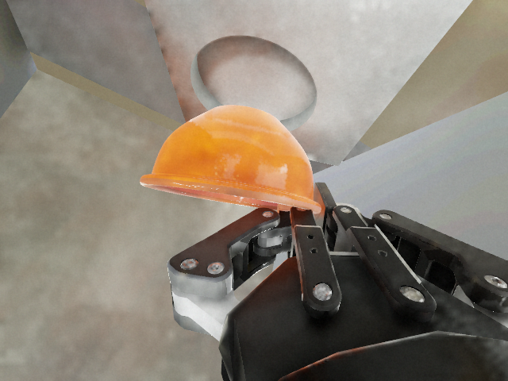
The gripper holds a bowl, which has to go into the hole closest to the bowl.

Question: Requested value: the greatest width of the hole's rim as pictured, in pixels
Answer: 131 px
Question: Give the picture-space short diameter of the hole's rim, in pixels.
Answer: 93 px
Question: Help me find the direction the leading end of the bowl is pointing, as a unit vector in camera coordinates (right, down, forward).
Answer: [0.15, -0.98, 0.10]
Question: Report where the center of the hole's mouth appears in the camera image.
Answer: (252, 96)
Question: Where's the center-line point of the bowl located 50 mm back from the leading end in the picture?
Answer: (233, 196)
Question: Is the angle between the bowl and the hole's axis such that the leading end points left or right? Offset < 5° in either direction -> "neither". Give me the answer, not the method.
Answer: Left
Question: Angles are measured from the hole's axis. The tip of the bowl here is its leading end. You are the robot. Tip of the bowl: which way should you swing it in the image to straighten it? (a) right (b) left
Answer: a
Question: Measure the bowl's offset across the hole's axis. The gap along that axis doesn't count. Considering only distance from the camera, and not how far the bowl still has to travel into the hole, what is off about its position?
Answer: It is too far from the camera
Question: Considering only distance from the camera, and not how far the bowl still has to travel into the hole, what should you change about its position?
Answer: Move it closer to the camera
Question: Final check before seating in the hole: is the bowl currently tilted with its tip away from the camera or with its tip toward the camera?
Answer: It is tilted with its tip 14.7° toward the camera.
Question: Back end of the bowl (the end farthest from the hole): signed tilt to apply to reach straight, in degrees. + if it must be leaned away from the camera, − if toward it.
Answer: -14.7°
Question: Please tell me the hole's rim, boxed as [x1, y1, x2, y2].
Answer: [190, 35, 316, 134]
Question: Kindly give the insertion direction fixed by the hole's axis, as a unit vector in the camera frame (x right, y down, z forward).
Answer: [0.22, -0.91, 0.36]
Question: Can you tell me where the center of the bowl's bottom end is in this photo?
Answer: (245, 121)
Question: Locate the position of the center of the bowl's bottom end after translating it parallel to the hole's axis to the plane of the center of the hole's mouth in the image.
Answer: (249, 107)
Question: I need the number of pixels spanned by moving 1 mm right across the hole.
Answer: 1.6
